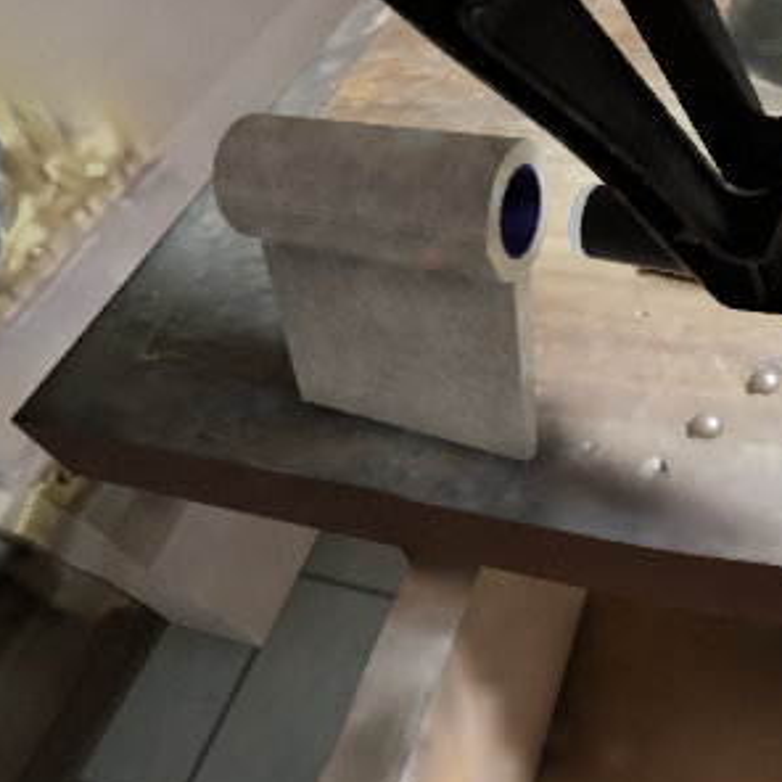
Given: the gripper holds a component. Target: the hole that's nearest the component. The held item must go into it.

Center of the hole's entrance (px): (521, 212)
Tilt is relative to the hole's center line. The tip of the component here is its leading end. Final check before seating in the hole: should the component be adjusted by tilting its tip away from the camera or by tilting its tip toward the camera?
It should be adjusted by tilting its tip 4.8° toward the camera.
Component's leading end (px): (578, 218)
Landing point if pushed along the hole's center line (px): (520, 210)
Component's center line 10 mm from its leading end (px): (631, 226)
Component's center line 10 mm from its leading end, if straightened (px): (633, 226)
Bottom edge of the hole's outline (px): (515, 255)
